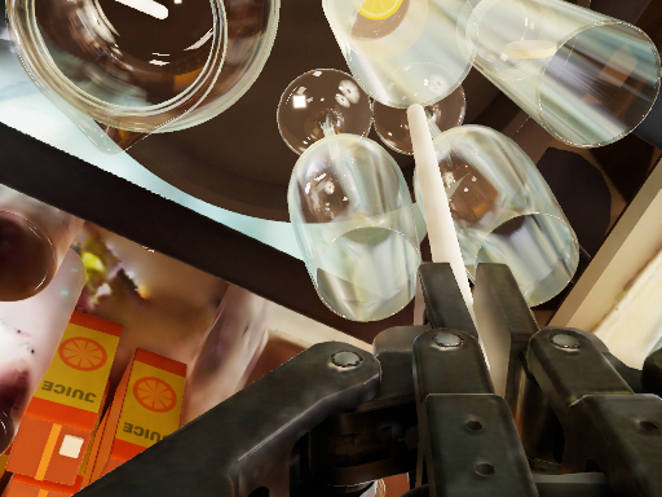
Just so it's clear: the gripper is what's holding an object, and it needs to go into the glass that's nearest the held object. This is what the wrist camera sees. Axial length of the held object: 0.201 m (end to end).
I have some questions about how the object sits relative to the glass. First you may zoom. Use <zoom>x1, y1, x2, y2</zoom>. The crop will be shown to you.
<zoom>200, 0, 540, 340</zoom>
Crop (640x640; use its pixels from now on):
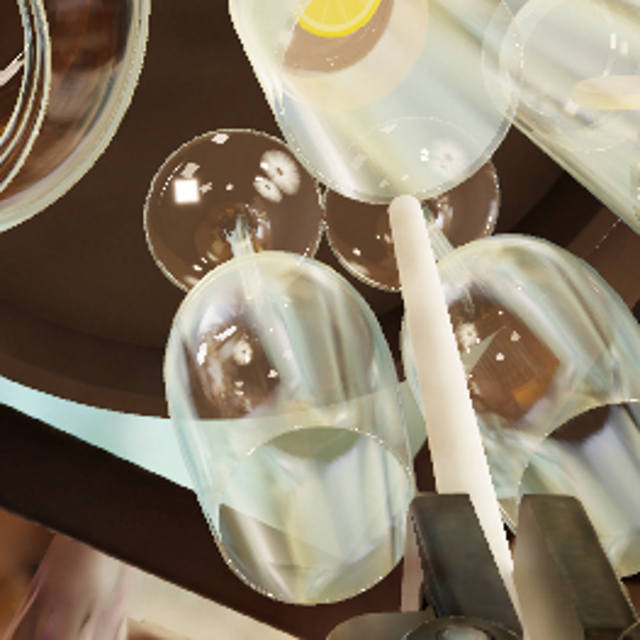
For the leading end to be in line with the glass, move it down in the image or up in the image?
Up
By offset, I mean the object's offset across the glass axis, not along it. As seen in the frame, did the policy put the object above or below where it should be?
Below
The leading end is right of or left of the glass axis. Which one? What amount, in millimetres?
Right, 2.4 mm
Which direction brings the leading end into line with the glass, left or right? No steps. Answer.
Left
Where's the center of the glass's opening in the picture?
(399, 80)
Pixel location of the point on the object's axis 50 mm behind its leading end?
(418, 275)
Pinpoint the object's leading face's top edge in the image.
(405, 194)
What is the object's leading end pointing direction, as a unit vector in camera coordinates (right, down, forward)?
[0.05, -0.44, 0.90]
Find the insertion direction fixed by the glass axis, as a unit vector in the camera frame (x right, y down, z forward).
[-0.10, -0.44, 0.89]
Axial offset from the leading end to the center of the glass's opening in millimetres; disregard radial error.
2.9 mm
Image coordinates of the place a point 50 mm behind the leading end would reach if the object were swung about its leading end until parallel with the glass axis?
(452, 275)
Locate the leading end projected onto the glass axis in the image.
(401, 82)
